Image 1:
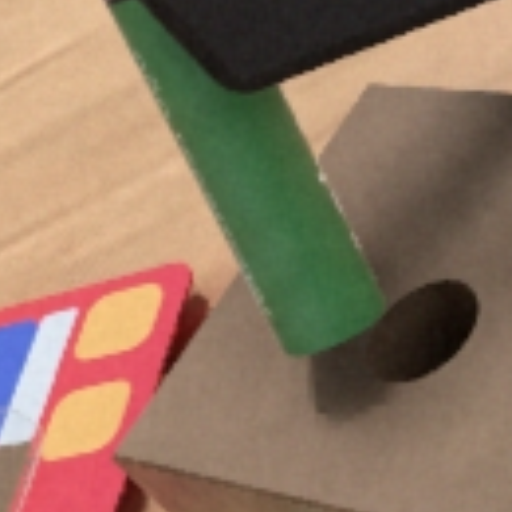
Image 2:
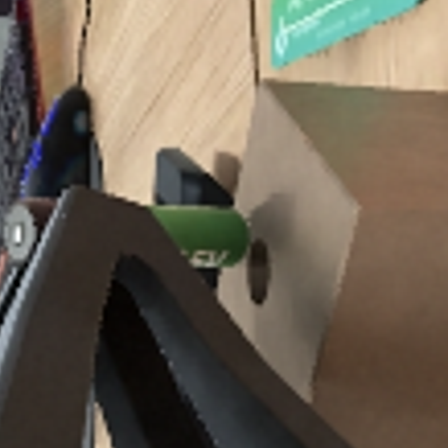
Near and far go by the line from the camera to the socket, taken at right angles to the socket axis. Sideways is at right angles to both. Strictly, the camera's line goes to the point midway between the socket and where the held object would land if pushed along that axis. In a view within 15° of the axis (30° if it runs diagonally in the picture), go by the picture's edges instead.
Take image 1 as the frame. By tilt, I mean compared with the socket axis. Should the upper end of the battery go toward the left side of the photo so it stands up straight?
Yes

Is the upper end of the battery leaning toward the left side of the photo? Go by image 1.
No

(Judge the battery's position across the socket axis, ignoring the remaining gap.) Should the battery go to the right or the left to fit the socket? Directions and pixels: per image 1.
It should go to the right.

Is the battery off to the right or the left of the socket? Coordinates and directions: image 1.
It's off to the left.

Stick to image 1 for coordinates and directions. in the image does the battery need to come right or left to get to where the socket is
right

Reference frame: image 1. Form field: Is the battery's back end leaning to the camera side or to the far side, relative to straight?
The back end leans 22° to the far side.

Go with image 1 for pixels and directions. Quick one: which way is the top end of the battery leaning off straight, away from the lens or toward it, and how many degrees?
Away from the lens, 22°

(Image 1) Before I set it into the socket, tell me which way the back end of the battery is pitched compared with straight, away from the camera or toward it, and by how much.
Away from the camera by 22°
